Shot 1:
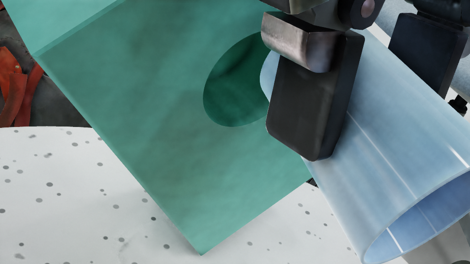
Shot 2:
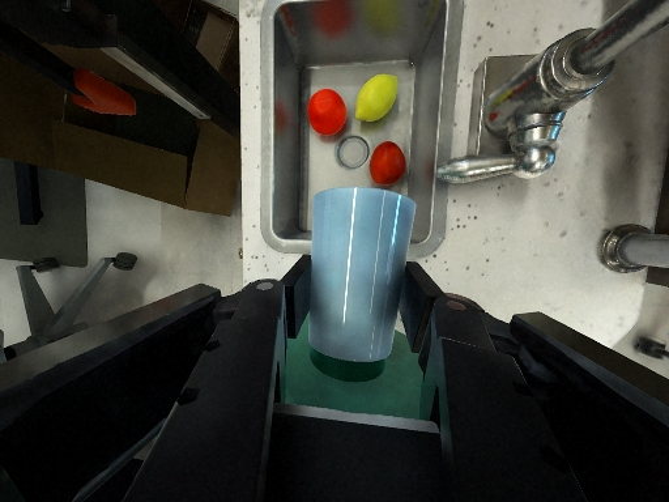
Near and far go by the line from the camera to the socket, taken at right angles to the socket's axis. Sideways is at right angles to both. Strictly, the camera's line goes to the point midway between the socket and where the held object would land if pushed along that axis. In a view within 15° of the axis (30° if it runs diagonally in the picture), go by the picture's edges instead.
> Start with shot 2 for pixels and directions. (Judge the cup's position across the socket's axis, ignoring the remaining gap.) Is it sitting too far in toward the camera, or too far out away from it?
Too far in toward the camera
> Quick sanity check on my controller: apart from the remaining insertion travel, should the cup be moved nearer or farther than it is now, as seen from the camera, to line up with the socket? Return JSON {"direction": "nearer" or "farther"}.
{"direction": "farther"}
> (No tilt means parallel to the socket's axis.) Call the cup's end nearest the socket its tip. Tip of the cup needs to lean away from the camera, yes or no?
Yes
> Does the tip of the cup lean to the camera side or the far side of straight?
It leans to the camera side, by 9°.
